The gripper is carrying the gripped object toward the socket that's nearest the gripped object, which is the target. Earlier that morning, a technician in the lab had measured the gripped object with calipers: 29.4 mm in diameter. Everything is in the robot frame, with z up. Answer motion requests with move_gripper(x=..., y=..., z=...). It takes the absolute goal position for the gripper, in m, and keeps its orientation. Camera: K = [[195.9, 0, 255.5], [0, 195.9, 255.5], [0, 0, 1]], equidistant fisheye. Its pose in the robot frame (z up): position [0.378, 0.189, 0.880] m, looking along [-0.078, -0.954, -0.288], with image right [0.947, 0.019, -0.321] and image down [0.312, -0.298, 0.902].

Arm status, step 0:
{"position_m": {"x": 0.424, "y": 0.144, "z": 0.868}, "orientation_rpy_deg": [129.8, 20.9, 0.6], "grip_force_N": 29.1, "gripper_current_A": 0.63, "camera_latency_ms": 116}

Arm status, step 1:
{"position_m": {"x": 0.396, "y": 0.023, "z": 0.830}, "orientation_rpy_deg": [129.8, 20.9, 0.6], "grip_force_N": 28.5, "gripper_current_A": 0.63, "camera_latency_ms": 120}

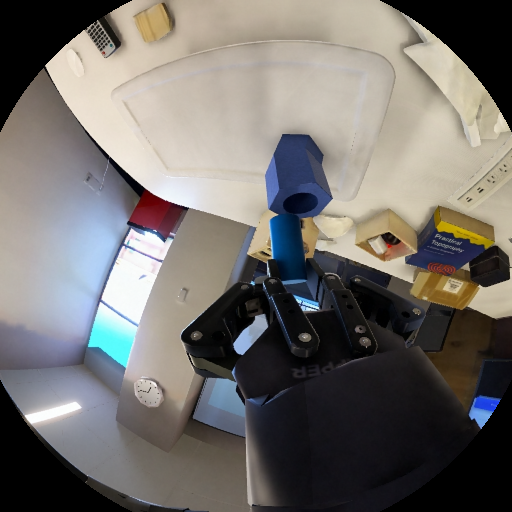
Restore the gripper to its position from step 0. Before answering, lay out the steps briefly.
Now at {"x": 0.396, "y": 0.023, "z": 0.830}
Move by {"x": 0.028, "y": 0.121, "z": 0.038}
x: 0.396 + 0.028 = 0.424
y: 0.023 + 0.121 = 0.144
z: 0.830 + 0.038 = 0.868
Final answer: move_gripper(x=0.424, y=0.144, z=0.868)

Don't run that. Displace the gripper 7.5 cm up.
move_gripper(x=0.396, y=0.023, z=0.905)
